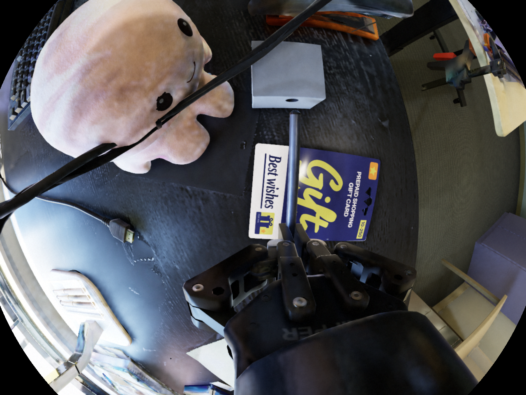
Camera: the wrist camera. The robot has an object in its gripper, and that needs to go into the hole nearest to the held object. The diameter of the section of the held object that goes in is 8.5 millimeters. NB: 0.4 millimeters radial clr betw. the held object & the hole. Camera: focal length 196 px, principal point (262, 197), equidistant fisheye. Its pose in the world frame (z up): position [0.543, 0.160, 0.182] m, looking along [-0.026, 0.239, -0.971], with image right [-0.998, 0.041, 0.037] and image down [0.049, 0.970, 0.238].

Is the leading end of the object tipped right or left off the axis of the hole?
Right
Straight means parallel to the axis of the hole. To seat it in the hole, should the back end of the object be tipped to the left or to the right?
right
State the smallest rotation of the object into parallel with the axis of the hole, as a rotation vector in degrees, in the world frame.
[4, 0, 2]
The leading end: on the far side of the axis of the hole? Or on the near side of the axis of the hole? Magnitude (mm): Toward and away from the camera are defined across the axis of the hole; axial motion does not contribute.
Hard to tell from this view: probably between 17 mm to the near side and 3 mm to the near side. I'd look again from closer, or from another side.
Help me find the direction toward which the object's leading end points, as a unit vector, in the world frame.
[-0.04, -1.00, 0.08]
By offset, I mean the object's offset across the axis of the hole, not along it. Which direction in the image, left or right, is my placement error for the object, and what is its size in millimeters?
Right, 2 mm
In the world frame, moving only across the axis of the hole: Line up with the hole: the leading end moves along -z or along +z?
-z
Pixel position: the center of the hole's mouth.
(291, 100)
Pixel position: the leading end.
(295, 110)
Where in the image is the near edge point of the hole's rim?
(291, 98)
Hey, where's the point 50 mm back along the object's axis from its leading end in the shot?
(293, 175)
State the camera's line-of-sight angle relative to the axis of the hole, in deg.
76 degrees
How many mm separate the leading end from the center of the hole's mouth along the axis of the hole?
10 mm
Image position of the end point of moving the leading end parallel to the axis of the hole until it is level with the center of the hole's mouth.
(294, 97)
